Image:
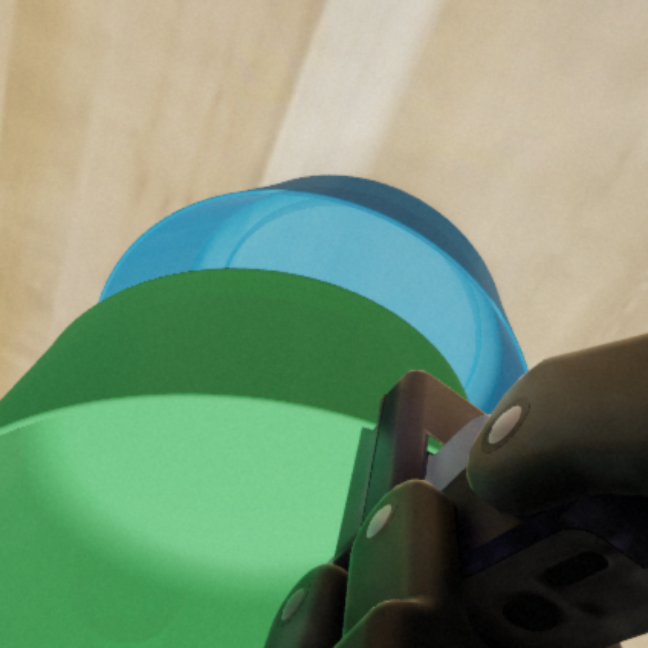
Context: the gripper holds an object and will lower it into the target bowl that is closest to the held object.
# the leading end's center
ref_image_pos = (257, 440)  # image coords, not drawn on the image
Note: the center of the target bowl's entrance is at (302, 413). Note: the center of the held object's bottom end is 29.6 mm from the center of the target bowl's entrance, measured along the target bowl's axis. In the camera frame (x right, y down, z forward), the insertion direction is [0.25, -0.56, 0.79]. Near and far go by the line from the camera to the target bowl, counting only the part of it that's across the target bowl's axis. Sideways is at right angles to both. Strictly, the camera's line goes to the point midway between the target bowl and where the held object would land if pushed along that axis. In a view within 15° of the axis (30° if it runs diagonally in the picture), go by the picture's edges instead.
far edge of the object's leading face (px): (195, 551)
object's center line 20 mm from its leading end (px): (248, 510)
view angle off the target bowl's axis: 38 deg
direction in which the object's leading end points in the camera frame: [0.02, -0.72, 0.69]
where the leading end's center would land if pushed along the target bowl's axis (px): (295, 373)
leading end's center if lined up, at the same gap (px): (267, 482)
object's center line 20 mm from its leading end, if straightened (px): (225, 495)
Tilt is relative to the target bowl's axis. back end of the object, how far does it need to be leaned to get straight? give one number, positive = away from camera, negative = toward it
-4°
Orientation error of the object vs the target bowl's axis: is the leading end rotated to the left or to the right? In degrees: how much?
left, 16 deg
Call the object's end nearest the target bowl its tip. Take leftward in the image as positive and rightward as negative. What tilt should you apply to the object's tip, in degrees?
-16°
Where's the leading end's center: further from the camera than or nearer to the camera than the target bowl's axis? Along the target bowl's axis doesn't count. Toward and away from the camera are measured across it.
nearer
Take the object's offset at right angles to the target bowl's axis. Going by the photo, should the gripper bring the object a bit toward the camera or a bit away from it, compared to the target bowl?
A bit away from the camera, 10.2 mm.
